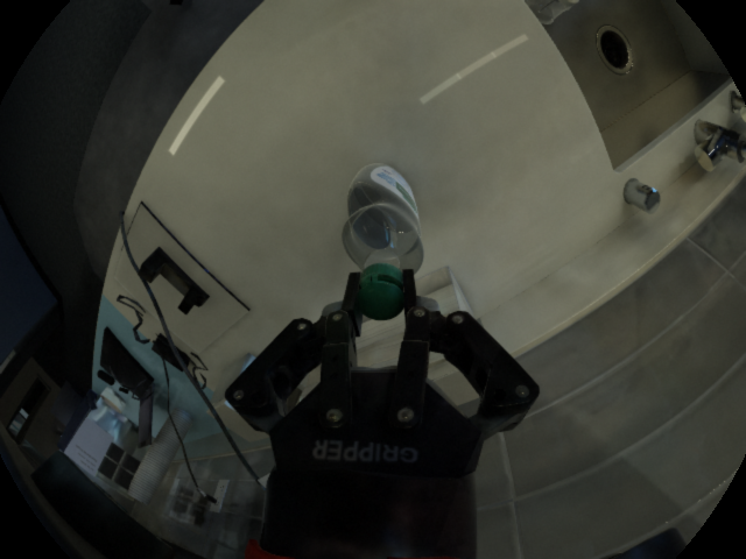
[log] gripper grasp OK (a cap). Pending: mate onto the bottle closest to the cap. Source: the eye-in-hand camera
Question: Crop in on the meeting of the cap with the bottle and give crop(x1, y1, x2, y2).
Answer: crop(320, 210, 440, 330)
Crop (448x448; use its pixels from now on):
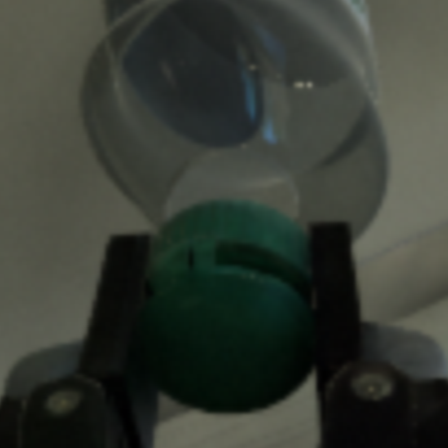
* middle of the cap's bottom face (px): (231, 273)
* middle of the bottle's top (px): (232, 204)
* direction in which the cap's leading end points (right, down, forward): [0.06, -0.55, 0.83]
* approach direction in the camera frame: [0.06, -0.54, 0.84]
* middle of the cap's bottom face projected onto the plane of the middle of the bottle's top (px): (234, 231)
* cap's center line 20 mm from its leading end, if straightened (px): (227, 344)
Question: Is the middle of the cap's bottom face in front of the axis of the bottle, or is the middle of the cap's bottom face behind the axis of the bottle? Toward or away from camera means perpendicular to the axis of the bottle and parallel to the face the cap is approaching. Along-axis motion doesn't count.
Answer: behind
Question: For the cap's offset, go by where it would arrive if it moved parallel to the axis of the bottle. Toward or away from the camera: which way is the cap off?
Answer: Away from the camera
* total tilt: 0.8°
